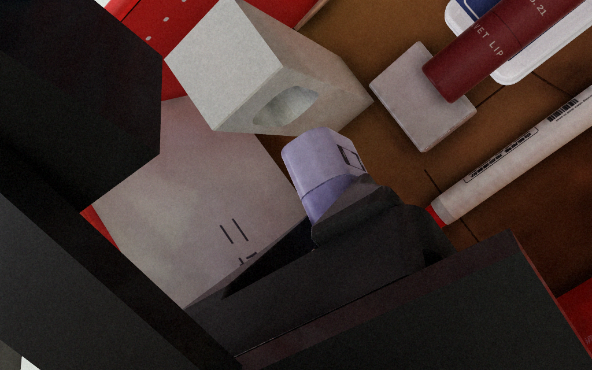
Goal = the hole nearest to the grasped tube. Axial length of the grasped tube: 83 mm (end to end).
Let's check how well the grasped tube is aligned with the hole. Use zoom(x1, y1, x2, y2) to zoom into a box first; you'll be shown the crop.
zoom(210, 50, 400, 240)
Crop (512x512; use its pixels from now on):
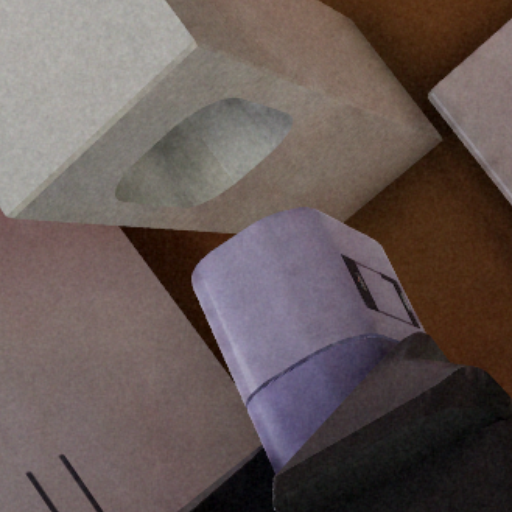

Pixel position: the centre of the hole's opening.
[209, 156]

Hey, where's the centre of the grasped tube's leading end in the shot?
[288, 261]

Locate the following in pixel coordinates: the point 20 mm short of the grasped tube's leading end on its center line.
[345, 381]

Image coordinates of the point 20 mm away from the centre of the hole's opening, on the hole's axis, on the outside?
[287, 264]

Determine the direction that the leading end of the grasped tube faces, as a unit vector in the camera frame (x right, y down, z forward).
[-0.38, -0.86, 0.33]

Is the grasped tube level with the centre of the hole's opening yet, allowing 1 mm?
no

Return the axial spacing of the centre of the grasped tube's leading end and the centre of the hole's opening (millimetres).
20 mm

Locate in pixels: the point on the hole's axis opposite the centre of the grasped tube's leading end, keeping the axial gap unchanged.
[286, 262]

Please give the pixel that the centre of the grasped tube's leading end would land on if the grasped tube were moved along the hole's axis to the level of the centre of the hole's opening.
[211, 155]

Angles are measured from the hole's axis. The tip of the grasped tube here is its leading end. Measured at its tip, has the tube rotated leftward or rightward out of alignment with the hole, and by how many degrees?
Rightward, 10°

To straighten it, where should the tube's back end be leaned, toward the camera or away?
It should be leaned away from the camera.

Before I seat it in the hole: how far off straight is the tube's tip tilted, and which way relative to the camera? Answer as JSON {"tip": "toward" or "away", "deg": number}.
{"tip": "away", "deg": 10}
